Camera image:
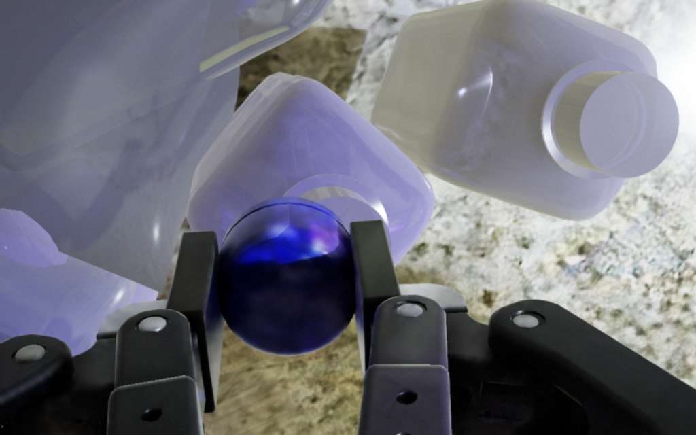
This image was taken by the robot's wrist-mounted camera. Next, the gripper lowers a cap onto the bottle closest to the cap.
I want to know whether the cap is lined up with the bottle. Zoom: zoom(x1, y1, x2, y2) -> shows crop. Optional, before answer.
zoom(90, 70, 430, 410)
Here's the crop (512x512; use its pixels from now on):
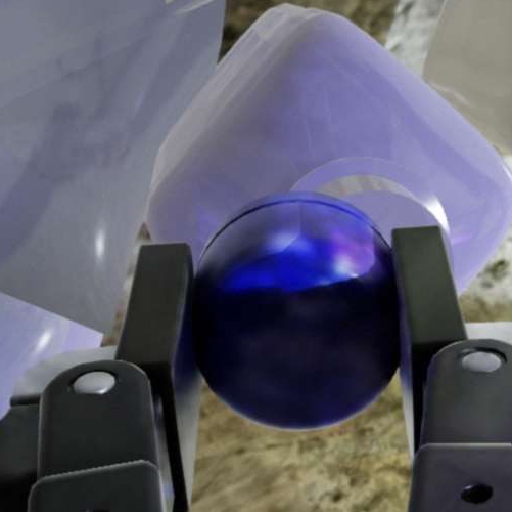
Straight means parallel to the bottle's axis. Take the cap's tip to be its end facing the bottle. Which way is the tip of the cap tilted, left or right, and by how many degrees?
Right, 3.8 degrees
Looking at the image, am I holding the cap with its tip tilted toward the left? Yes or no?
No
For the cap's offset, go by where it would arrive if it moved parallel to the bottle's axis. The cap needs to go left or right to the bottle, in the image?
Right
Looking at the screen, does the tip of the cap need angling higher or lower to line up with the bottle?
Lower
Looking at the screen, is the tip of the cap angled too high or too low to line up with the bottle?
Too high
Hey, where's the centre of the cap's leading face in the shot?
(298, 284)
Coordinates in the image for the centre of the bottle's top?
(374, 271)
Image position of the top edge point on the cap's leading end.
(297, 190)
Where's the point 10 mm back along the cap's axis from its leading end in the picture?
(299, 316)
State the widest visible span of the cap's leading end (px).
204
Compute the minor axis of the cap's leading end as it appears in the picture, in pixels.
181
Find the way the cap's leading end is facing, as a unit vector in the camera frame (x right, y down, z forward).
[-0.07, -0.40, 0.91]
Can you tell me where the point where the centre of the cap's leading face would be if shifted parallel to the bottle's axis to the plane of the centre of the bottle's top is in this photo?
(294, 271)
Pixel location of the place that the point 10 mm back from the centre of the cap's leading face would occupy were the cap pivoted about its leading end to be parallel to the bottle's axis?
(303, 301)
